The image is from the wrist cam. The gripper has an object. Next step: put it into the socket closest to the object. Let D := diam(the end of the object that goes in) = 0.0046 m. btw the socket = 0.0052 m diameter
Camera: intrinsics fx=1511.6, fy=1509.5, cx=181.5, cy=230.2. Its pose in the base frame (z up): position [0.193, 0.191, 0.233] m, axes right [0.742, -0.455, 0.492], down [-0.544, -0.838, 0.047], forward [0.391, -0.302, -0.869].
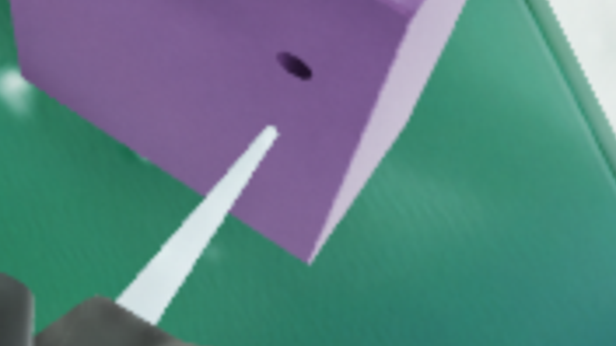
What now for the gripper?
Tilt the object's rear end 10 degrees away from the camera, pivoting on its leading end. Move the object 2 mm left and 5 mm away from the camera. Then slide it straight in.
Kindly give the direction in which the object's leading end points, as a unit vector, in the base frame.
[0.96, 0.22, -0.16]
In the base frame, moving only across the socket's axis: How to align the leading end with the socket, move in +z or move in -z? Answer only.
-z
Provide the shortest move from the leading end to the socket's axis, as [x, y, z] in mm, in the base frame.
[-0.1, 0.2, -5.2]
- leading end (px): [272, 130]
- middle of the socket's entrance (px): [294, 65]
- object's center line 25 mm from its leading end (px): [155, 287]
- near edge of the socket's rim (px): [299, 58]
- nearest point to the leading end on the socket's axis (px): [247, 130]
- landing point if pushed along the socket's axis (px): [319, 64]
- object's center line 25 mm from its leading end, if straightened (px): [150, 300]
